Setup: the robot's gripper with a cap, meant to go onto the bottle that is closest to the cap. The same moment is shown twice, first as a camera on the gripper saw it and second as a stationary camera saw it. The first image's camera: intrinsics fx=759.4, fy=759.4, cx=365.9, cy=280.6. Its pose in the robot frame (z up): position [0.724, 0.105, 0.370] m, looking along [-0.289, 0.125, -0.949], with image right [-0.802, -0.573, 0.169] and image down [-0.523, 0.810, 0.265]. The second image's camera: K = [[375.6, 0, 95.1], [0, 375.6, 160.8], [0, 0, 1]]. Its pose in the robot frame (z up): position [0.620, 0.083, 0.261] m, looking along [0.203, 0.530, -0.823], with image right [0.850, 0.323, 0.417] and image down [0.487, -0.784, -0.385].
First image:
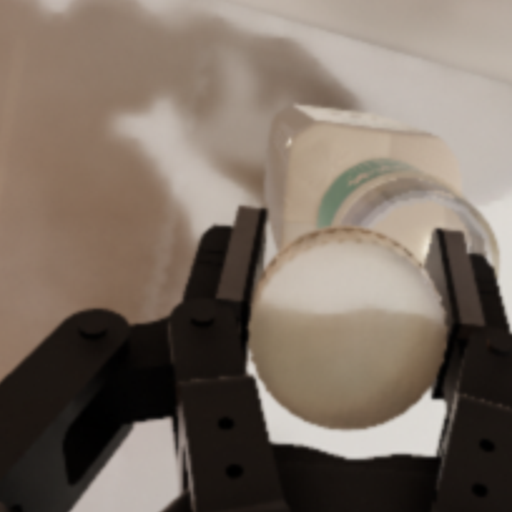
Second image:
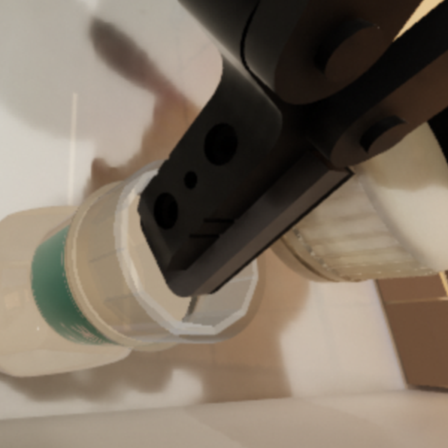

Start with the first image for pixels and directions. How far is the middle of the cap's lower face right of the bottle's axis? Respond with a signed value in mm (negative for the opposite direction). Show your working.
Leading end at (344, 316), bottle at (423, 268)
Gap along the axis ≈ 13.6 mm
Pushed straight on, it lands at (336, 299)
Its miss has a component of 86.6 px left
Scale that way ≈ 4.09 px/mm
Offset = 86.6 / 4.09 = 21.2 mm
Answer: -21.2
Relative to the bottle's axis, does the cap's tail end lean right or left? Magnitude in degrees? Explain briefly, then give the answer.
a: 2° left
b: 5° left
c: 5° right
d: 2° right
Leading end at (344, 316)
10 mm back along its center line: (346, 327)
If it were straight, that would be at (351, 331)
The difference has a component of 4.4 px left
At about 4.72 px/mm, that's 4.4 / 4.72 = 0.9 mm
Its tail end leans asin(0.9 / 10) = 5° that way, so its leading end points right
Answer: b
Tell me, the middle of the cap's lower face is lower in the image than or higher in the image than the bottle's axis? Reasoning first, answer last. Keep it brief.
Leading end at (344, 316), bottle at (423, 268)
Gap along the axis ≈ 13.6 mm
Pushed straight on, it lands at (336, 299)
Its miss has a component of 26.4 px down in the image
Scale that way ≈ 4.0 px/mm
Offset = 26.4 / 4.0 = 6.6 mm
Answer: Lower
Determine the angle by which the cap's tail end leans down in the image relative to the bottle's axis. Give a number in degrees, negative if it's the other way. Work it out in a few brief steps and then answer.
Leading end at (344, 316)
10 mm back along its center line: (346, 327)
If it were straight, that would be at (351, 331)
The difference has a component of 3.9 px up in the image
At about 4.51 px/mm, that's 3.9 / 4.51 = 0.9 mm
Its tail end leans asin(0.9 / 10) = 5° that way, so its leading end points down in the image
Answer: -5
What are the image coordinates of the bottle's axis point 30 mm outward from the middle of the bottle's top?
(458, 305)
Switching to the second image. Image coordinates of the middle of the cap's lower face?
(299, 182)
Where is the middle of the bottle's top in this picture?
(194, 242)
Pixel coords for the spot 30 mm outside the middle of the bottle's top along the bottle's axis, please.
(324, 199)
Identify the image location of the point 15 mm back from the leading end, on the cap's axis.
(378, 160)
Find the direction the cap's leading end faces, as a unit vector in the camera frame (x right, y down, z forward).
[-0.52, 0.31, 0.80]
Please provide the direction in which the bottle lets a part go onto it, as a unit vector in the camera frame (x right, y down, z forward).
[-0.42, 0.39, 0.82]
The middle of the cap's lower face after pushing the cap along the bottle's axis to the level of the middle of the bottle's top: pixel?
(251, 201)
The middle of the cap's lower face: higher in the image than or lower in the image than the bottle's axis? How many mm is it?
Higher, 4.1 mm
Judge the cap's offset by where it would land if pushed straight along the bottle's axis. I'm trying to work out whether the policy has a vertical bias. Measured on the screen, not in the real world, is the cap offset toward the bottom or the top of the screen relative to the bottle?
Top
